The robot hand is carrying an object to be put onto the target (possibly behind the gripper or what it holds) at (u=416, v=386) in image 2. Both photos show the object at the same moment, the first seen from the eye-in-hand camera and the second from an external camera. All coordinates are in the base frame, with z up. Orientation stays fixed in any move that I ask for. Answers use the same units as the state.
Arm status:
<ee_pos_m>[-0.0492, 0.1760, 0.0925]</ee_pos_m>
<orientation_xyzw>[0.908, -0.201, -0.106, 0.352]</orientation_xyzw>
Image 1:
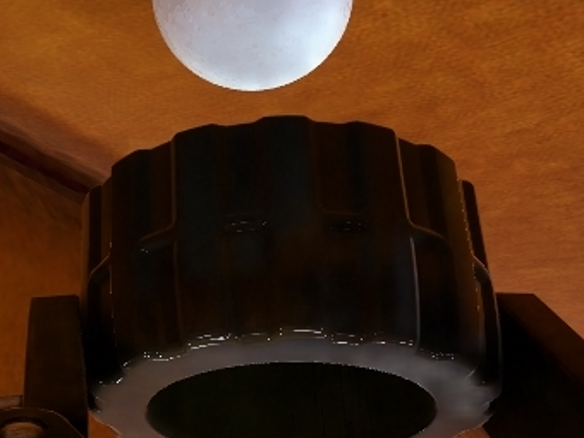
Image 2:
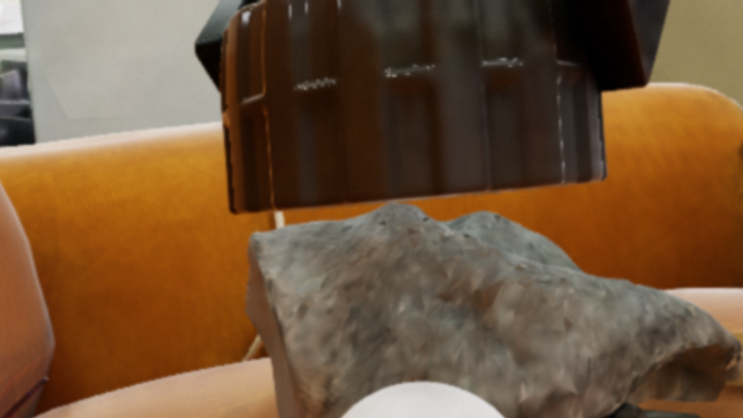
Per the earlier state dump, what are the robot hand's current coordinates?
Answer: [-0.0492, 0.1760, 0.0925]

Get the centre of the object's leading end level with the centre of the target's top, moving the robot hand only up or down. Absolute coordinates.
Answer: [-0.0492, 0.1760, 0.0611]

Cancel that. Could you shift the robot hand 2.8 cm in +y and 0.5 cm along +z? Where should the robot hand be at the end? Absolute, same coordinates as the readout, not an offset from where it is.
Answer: [-0.0492, 0.2040, 0.0975]
